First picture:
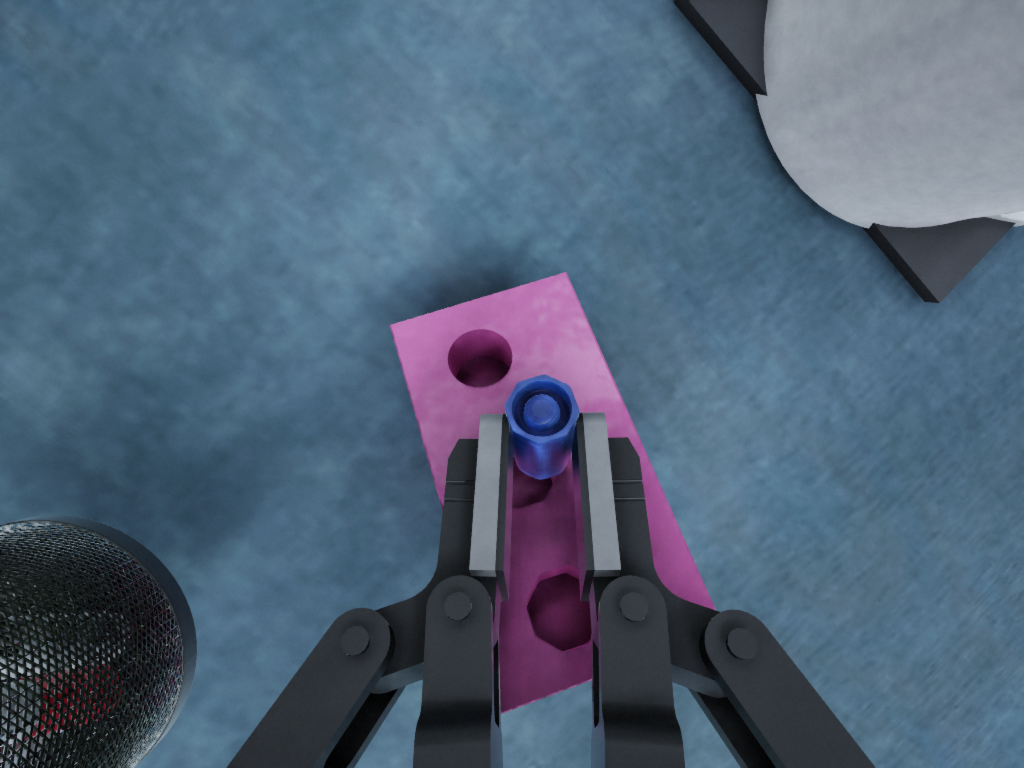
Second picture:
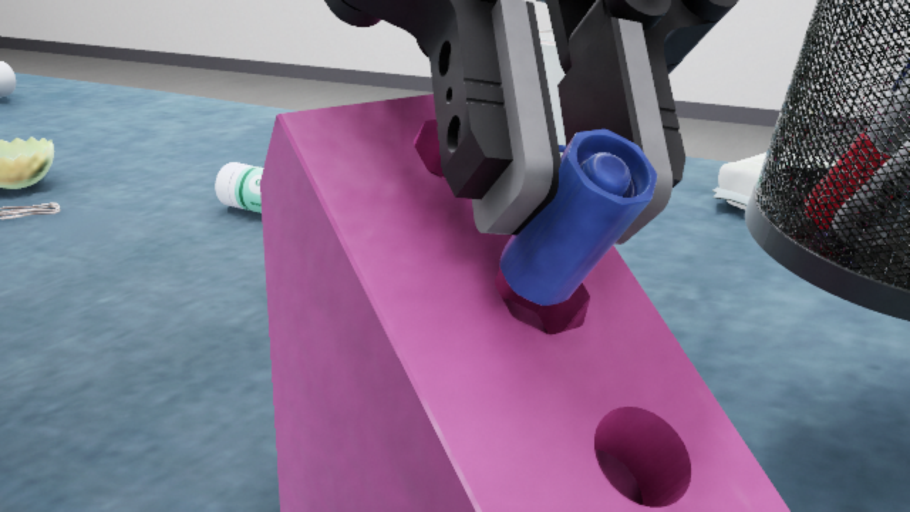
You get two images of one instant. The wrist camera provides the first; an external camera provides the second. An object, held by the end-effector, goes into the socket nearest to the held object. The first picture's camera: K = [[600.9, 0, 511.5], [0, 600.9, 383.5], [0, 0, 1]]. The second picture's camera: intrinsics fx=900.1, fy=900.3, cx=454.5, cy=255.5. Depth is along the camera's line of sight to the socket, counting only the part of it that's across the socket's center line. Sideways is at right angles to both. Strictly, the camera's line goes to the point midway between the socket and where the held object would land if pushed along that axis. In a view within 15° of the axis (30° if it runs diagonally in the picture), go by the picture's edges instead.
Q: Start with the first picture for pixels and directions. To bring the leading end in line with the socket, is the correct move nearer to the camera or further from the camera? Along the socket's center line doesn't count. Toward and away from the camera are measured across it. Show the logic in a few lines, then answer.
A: The first picture: leading end at (541, 451), socket at (519, 471)
The second picture: leading end at (537, 271), socket at (543, 290)
Let g be the gap along the axis, d the offset away from the first picture's camera, and s the offset to the right in the first picture
s ≈ 6.2 mm
In the first picture it looks 4.7 mm out along the axis: 0.27 g + 0.96 d - 0.07 s = 4.7
In the second picture it looks 2.2 mm out along the axis: 0.68 g - 0.55 d - 0.49 s = 2.2
Solving: g = 9.8 mm, d = 2.6 mm
So: Nearer

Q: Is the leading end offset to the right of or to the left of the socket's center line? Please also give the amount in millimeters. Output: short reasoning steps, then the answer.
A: Leading end at (541, 451), socket at (519, 471)
Gap along the axis ≈ 9.8 mm
Pushed straight in, it lands at (541, 462)
Its miss has a component of 22.1 px to the right
Scale that way ≈ 3.57 px/mm
Offset = 22.1 / 3.57 = 6.2 mm
So: Right, 6.2 mm

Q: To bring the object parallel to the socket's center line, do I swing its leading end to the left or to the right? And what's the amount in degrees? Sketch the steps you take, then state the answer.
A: Leading end at (541, 451)
30 mm back along its center line: (541, 409)
If it were straight, that would be at (543, 410)
The difference has a component of 1.6 px to the left
At about 4.54 px/mm, that's 1.6 / 4.54 = 0.4 mm
Its rear end leans asin(0.4 / 30) = 1° that way, so its leading end points to the right
So: Left, 1 degree
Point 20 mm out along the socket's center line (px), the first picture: (517, 449)
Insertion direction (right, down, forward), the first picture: [0.03, 0.40, 0.91]
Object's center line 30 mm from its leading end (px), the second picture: (610, 169)
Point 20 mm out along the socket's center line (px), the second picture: (585, 230)
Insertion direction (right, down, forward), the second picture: [-0.32, 0.58, 0.75]
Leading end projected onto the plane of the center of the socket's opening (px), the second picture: (517, 300)
